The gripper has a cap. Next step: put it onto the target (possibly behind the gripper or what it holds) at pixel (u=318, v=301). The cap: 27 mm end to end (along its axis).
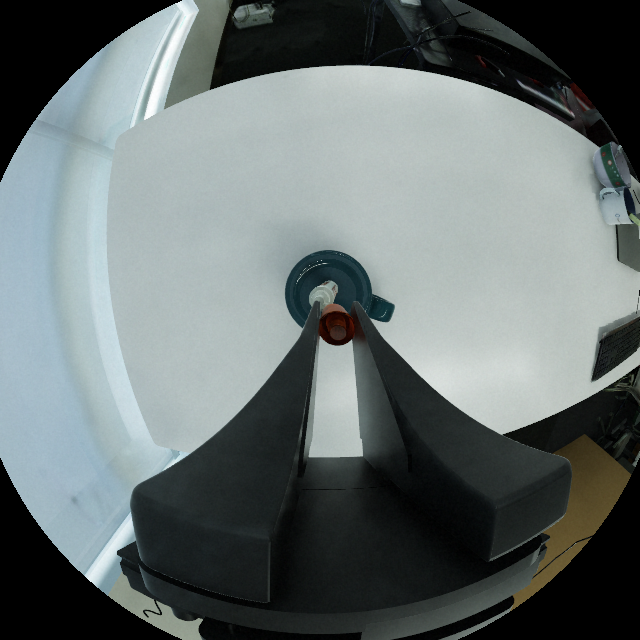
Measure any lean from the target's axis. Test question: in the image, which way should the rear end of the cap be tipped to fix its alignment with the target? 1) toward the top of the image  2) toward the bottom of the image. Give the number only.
1
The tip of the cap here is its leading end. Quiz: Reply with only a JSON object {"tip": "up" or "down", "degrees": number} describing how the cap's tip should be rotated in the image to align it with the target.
{"tip": "down", "degrees": 9}
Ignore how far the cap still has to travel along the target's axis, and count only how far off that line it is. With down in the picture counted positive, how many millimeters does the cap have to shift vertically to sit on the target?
-7 mm
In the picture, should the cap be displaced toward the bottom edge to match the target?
No
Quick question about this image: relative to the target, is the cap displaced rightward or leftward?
It's displaced rightward.
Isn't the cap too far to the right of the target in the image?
Yes
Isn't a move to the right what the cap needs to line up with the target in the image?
No
